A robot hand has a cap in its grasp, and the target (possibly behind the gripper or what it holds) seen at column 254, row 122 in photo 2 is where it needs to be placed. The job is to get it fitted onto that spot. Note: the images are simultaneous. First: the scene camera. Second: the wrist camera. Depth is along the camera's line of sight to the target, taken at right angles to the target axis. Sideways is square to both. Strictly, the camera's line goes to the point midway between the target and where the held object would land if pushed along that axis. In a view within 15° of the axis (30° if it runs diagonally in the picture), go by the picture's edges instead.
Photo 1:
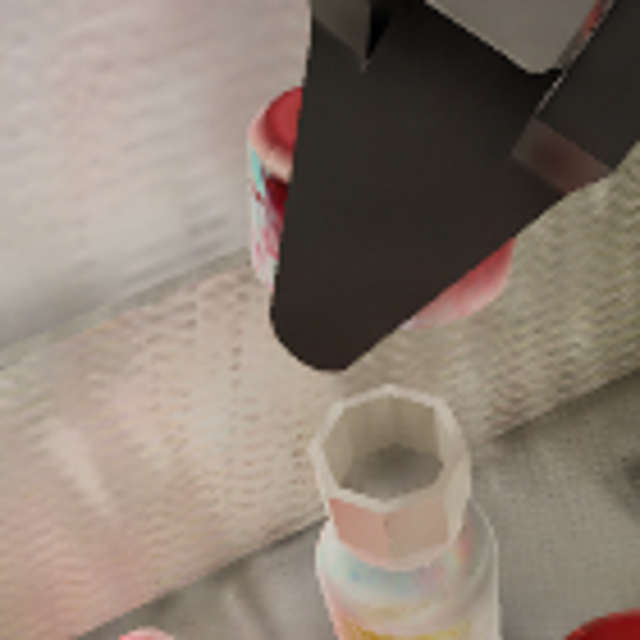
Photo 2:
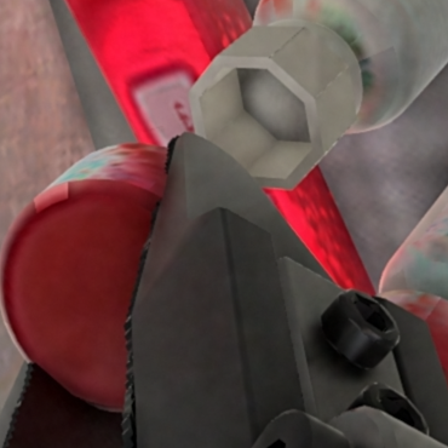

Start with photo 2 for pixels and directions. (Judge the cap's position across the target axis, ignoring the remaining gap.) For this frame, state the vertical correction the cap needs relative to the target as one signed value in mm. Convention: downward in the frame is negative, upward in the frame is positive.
+2 mm
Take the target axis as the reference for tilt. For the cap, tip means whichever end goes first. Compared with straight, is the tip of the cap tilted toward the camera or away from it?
The tip is tilted 16° away from the camera.
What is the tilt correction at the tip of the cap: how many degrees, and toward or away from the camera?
16° toward the camera
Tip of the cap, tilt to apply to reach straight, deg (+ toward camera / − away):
16°
